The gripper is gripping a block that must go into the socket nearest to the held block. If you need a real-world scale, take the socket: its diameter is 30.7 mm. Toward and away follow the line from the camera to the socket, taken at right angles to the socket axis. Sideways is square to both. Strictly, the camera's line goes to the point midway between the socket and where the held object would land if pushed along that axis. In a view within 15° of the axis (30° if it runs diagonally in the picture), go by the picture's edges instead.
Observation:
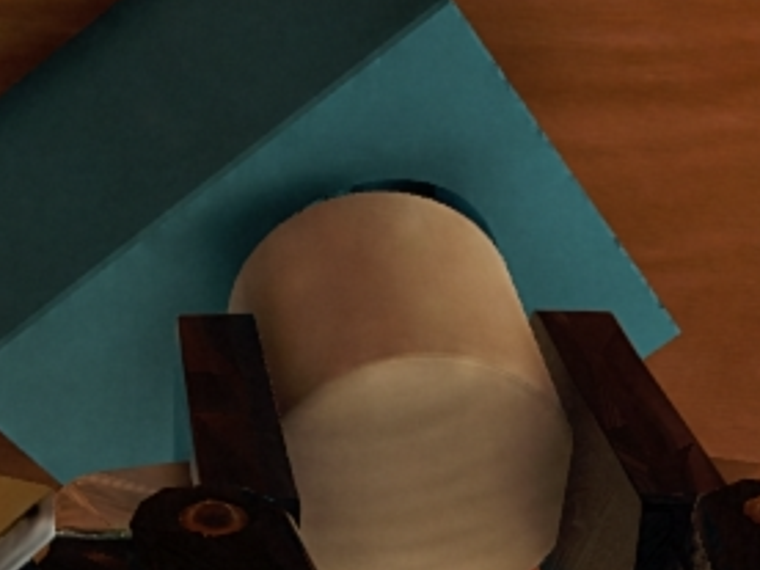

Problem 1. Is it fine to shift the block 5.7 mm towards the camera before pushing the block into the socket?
No. That move goes the wrong way. Swing the block's back end 9° right and 11° away from the camera, pivoting on its leading end. Move the block 5.7 mm away from the camera. Then push it straight in.
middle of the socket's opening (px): (364, 303)
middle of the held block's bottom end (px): (369, 316)
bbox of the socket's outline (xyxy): [227, 179, 499, 417]
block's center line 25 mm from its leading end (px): (407, 463)
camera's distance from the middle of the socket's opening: 19.4 cm
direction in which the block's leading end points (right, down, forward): [0.00, -0.54, 0.84]
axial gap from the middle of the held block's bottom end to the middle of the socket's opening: 8.3 mm
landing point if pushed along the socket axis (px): (340, 270)
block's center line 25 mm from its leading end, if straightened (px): (469, 475)
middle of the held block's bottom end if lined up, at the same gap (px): (393, 350)
